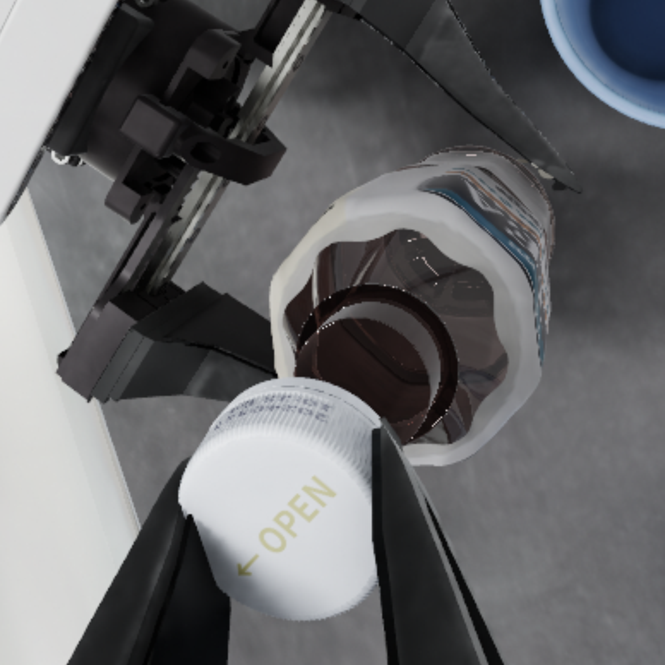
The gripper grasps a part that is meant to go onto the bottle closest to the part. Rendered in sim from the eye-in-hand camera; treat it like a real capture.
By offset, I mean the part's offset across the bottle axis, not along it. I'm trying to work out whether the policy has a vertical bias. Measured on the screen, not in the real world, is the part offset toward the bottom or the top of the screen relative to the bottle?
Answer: Bottom
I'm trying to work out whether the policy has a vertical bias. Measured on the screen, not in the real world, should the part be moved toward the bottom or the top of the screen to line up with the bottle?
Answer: Top
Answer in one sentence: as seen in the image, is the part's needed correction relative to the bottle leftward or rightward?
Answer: Its needed correction is rightward.
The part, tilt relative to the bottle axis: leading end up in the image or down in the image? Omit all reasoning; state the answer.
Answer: Up
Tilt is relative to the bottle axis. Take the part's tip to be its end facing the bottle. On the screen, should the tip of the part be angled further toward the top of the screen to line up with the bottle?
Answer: No
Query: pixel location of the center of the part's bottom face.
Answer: [306, 469]
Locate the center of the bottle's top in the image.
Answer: [360, 386]
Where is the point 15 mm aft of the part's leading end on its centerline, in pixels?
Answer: [279, 528]
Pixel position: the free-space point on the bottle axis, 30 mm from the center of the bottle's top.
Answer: [317, 449]
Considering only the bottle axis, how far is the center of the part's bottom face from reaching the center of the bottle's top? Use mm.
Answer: 25 mm
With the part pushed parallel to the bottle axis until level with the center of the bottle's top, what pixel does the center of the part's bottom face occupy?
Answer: [343, 413]
